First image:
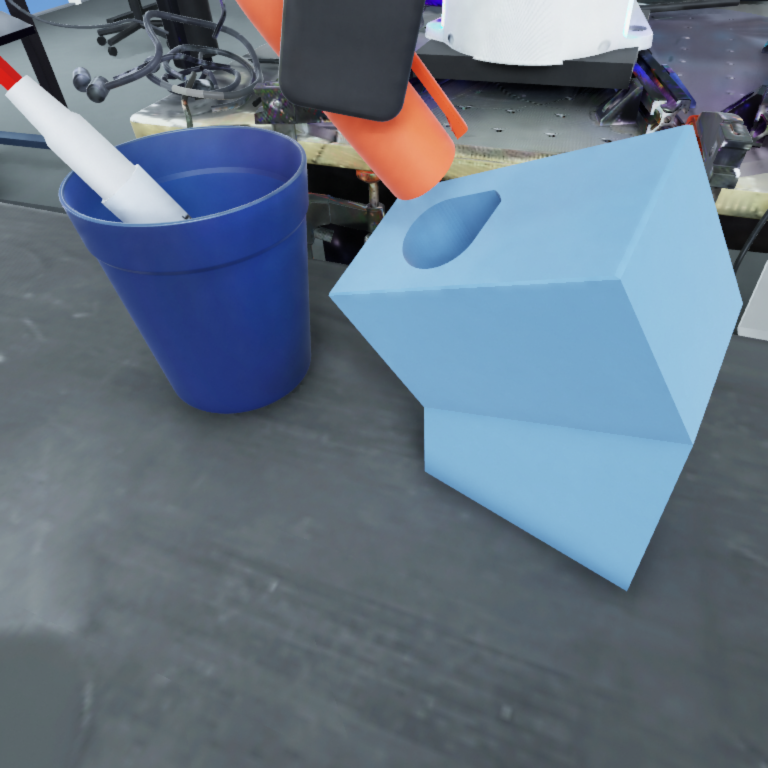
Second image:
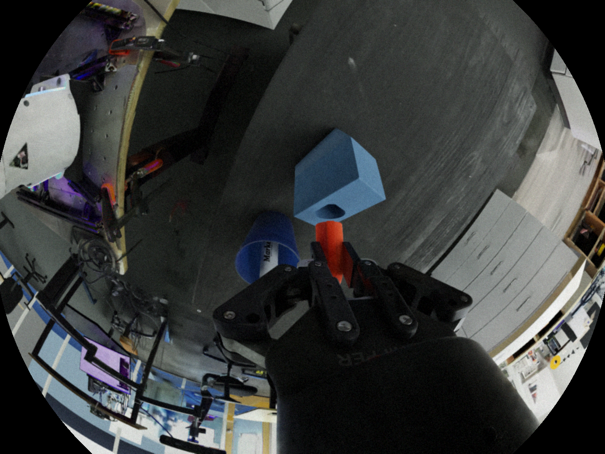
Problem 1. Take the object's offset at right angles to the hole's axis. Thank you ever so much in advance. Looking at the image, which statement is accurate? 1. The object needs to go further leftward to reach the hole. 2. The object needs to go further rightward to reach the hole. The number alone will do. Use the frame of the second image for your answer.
2

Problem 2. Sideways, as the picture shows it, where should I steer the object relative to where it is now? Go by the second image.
Further right

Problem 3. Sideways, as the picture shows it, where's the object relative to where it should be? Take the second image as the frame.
Too far left

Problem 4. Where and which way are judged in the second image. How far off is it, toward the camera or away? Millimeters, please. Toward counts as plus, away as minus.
+4.0 mm

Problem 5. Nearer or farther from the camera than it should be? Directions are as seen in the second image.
nearer

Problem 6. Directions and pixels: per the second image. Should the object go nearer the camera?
No

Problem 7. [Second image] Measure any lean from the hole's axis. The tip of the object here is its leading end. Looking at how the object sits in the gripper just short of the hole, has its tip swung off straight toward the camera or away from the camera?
Its tip has swung 7° toward the camera.

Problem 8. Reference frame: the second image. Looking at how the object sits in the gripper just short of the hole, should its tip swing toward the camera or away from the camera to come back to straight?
Its tip should swing 7° away from the camera.
